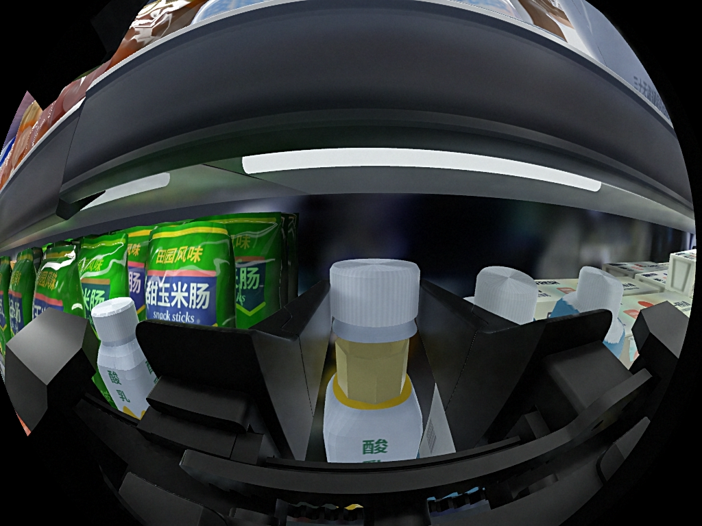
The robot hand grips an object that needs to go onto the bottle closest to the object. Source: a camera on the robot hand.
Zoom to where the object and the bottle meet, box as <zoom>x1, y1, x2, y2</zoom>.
<zoom>250, 190, 430, 370</zoom>
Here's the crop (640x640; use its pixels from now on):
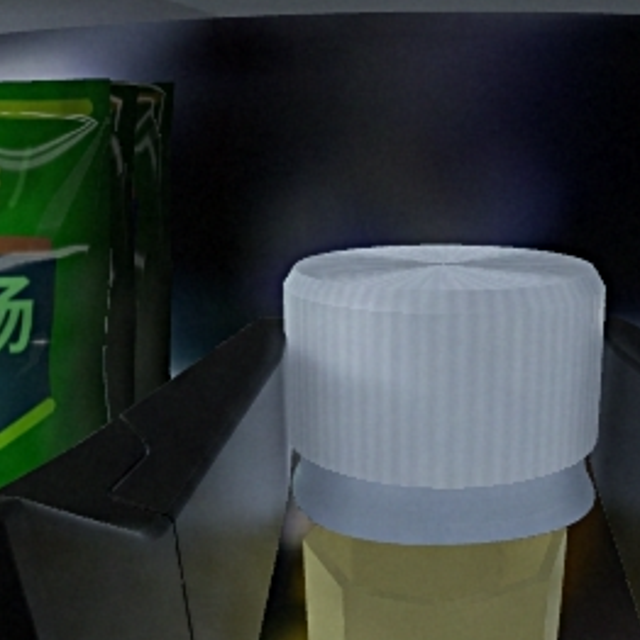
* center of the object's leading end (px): [441, 479]
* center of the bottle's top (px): [436, 536]
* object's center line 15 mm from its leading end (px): [443, 360]
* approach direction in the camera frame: [0.02, 0.98, 0.21]
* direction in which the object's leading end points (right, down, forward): [0.01, 0.99, 0.14]
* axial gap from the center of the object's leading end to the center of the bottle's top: 5.0 mm
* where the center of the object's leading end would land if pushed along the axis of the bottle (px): [441, 514]
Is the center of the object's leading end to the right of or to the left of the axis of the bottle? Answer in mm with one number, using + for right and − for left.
0.5
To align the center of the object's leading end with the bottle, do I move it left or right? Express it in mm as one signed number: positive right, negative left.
-0.5
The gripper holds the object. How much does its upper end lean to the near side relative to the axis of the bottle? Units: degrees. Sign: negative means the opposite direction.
-4
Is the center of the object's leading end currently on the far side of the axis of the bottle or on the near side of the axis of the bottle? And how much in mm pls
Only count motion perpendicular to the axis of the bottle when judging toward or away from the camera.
5.3 mm to the far side
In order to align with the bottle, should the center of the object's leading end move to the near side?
yes
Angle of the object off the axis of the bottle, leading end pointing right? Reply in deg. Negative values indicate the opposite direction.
0
